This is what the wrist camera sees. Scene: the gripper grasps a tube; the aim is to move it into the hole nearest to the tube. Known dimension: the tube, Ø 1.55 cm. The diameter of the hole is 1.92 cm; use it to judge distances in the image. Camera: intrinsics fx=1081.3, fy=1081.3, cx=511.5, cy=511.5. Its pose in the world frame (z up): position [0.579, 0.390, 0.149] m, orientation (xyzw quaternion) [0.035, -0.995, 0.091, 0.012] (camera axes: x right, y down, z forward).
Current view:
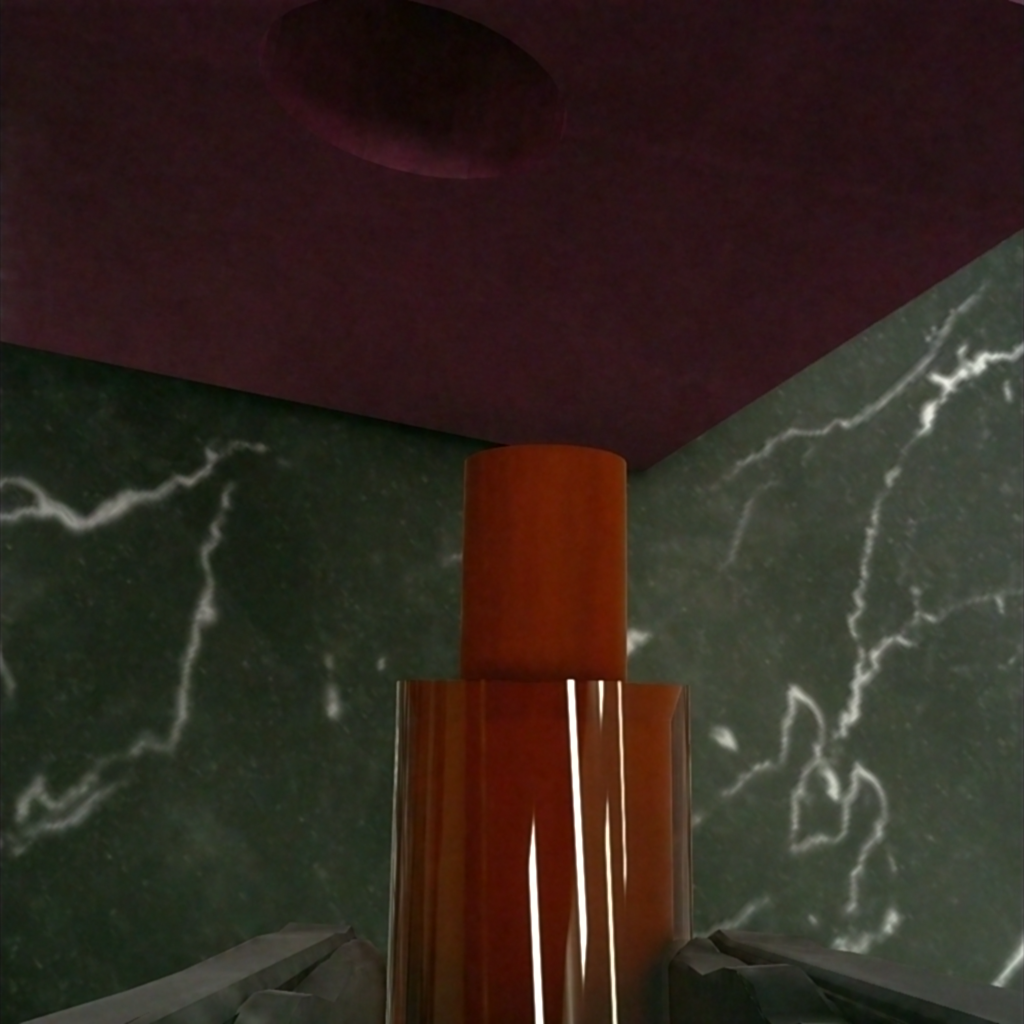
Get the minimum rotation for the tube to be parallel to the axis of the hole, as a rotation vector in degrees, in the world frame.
[0, 0, -8]
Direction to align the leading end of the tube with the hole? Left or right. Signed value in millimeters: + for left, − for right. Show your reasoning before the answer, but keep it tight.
Leading end at x=545, y=464, hole at x=413, y=99
Gap along the axis ≈ 22.3 mm
Pushed straight in, it lands at x=603, y=105
Its miss has a component of 187.4 px right
Scale that way ≈ 16.46 px/mm
Offset = 187.4 / 16.46 = 11.4 mm
Answer: 11.4
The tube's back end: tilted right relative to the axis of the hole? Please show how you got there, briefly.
Leading end at x=545, y=464
20 mm back along its center line: x=541, y=835
If it were straight, that would be at x=485, y=830
The difference has a component of 55.1 px right
At about 18.93 px/mm, that's 55.1 / 18.93 = 2.9 mm
Its back end leans asin(2.9 / 20) = 8° that way, so its leading end points left
Answer: Yes
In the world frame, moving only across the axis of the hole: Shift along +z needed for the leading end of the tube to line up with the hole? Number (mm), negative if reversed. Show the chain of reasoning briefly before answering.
Move right ≈ -11.4 mm, along [-0.99, 0.09, -0.07]
Move to the far side ≈ 3.7 mm, along [0.07, -0.01, -1.00]
z: -11.4 × -0.07 + 3.7 × -1.0 = -2.9 mm
Answer: -2.9
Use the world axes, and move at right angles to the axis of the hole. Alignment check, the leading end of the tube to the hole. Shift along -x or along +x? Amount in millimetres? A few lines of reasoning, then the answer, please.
Move right ≈ -11.4 mm, along [-0.99, 0.09, -0.07]
Move to the far side ≈ 3.7 mm, along [0.07, -0.01, -1.00]
x: -11.4 × -0.99 + 3.7 × 0.07 = 11.5 mm
Answer: +x, 11.5 mm
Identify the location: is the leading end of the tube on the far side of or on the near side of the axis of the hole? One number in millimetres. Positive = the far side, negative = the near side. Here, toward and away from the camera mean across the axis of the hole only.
-3.7
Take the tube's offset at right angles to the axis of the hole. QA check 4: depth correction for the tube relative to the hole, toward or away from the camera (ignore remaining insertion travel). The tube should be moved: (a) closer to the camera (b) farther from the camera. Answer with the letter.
b
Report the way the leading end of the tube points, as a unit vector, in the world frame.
[0.05, -1.00, 0.00]
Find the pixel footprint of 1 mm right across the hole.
16.2
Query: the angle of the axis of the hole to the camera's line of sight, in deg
60°
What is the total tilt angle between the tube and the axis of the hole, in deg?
8°
